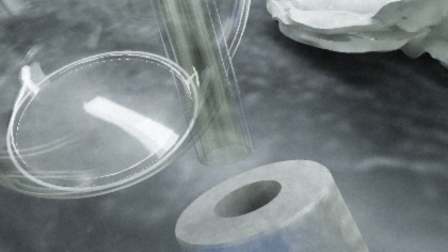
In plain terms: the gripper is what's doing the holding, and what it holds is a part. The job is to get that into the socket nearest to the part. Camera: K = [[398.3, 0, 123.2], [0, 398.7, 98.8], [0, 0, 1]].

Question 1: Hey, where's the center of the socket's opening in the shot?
[246, 198]

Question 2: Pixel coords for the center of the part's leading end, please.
[226, 154]

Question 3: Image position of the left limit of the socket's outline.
[213, 212]

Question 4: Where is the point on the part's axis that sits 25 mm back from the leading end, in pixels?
[187, 20]

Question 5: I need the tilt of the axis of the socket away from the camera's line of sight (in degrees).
69 degrees

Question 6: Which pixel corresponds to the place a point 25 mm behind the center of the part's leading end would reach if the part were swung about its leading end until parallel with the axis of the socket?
[164, 30]

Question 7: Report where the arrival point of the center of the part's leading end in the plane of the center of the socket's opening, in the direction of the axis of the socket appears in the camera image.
[251, 204]

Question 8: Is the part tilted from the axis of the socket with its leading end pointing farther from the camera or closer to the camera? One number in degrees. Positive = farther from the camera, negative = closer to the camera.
7

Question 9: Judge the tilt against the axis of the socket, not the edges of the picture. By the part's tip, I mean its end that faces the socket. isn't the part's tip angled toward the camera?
no

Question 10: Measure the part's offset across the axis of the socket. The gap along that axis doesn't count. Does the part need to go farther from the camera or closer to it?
Farther from the camera, by 4 mm.

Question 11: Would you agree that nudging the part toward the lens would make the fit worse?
Yes

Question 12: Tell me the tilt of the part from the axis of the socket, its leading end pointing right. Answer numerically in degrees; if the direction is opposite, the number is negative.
-10

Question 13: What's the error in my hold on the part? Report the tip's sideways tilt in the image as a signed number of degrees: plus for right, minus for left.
-10°

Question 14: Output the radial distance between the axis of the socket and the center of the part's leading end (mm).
4 mm
